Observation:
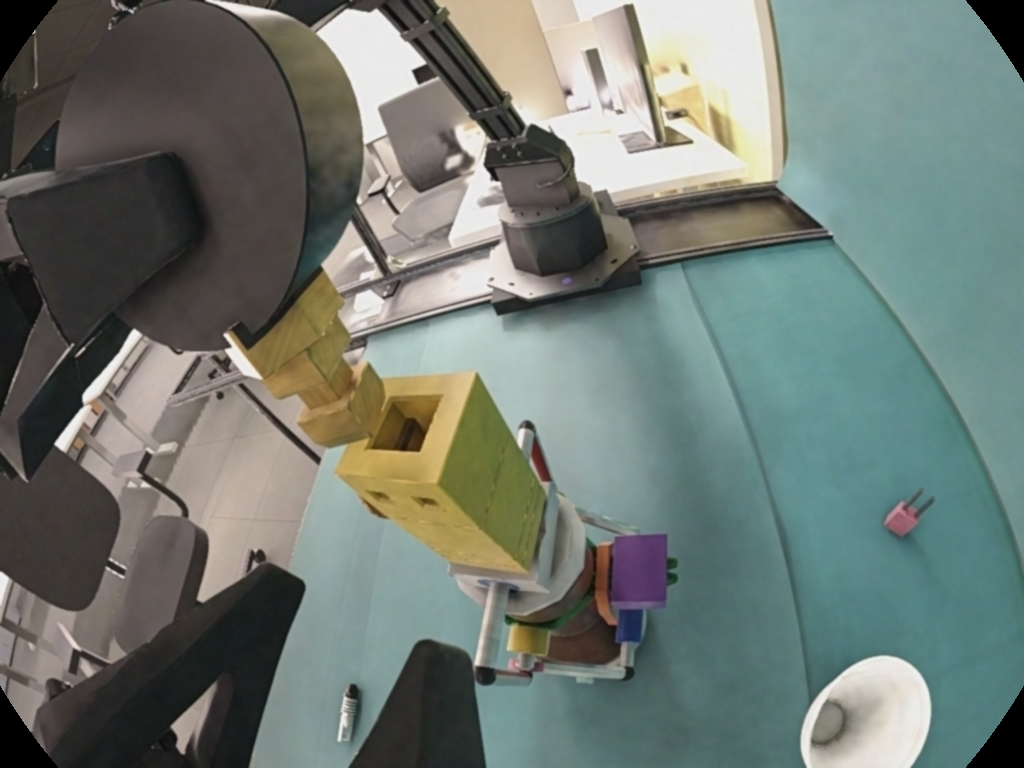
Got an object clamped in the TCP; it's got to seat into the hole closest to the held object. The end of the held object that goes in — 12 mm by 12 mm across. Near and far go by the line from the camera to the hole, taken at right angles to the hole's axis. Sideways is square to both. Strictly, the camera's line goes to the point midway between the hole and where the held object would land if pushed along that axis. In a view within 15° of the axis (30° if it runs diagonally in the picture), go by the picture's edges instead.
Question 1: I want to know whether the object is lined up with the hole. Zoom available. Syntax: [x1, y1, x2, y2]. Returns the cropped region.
[60, 110, 470, 520]
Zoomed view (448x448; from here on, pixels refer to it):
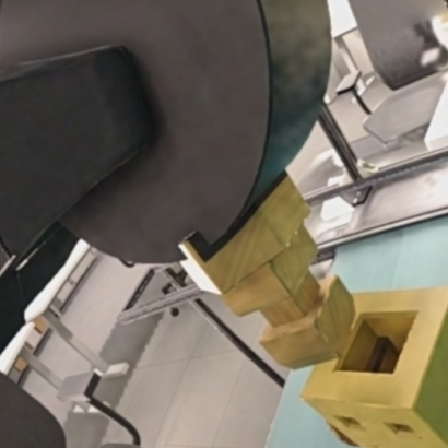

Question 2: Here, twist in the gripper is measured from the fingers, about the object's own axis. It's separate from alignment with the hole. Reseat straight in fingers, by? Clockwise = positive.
+8°

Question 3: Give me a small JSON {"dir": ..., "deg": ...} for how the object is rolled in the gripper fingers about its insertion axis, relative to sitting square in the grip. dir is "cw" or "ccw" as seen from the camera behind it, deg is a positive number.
{"dir": "ccw", "deg": 8}

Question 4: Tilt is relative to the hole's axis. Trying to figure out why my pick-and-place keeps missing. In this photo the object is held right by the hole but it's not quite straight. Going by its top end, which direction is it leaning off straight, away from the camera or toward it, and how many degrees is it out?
Away from the camera, 7°

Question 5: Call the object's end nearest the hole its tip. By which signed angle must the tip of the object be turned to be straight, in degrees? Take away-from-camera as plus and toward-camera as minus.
+7°

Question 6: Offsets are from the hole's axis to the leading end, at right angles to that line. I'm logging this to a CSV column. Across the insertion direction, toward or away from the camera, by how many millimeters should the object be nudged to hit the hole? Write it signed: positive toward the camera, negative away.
-2.5

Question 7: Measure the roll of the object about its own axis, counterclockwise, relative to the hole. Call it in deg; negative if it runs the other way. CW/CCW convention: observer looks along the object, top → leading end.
15

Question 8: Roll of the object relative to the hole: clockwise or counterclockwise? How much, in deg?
Counterclockwise, 15°
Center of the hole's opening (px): (375, 341)
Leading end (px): (325, 342)
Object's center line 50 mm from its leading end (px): (143, 75)
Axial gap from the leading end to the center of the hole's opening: 9.1 mm
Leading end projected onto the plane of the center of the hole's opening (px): (354, 372)
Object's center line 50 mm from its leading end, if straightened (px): (122, 84)
